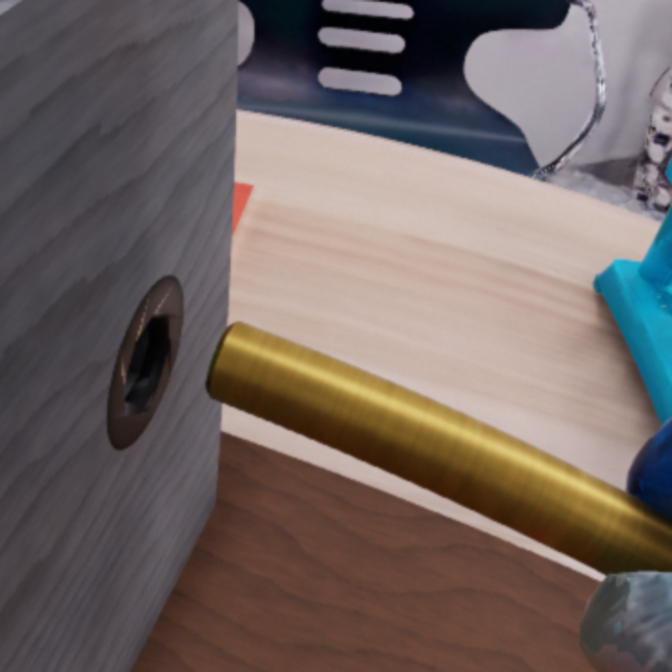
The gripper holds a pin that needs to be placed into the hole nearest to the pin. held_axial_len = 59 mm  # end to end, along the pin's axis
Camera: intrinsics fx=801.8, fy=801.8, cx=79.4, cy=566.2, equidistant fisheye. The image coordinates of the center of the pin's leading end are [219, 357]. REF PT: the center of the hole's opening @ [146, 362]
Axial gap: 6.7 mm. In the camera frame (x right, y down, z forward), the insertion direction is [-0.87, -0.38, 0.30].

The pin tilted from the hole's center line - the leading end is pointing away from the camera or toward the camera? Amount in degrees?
Toward, 3°
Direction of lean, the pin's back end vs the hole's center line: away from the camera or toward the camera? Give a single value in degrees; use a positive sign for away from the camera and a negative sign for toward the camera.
3
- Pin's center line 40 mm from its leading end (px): [600, 525]
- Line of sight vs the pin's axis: 79°
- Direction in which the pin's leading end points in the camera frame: [-0.88, -0.40, 0.25]
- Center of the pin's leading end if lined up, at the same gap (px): [209, 384]
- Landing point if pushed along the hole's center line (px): [156, 336]
